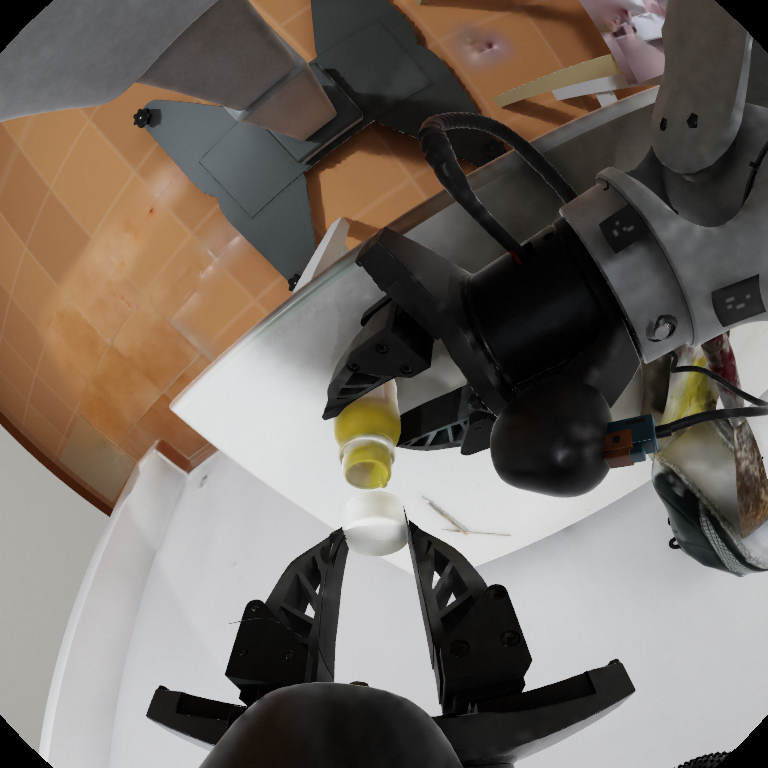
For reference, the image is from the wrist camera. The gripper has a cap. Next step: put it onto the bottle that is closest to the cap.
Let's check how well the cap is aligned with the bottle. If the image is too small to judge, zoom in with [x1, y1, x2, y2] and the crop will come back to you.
[300, 440, 430, 570]
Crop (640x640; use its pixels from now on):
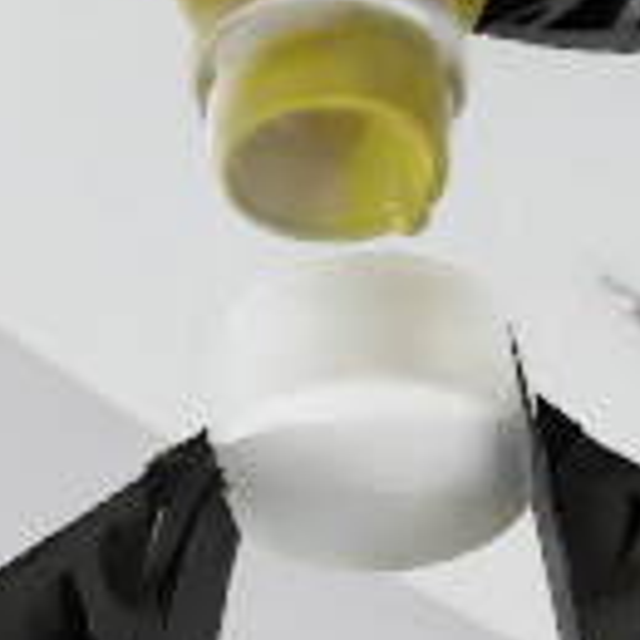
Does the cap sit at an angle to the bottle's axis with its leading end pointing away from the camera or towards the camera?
away
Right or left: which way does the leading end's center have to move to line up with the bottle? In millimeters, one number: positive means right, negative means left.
-2.9
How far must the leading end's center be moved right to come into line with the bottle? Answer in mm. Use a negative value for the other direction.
-2.9
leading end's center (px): (370, 357)
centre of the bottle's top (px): (338, 182)
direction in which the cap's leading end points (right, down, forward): [-0.04, -0.48, 0.88]
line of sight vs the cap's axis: 50°
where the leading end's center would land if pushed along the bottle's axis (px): (365, 182)
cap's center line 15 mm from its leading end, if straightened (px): (374, 486)
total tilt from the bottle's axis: 7°
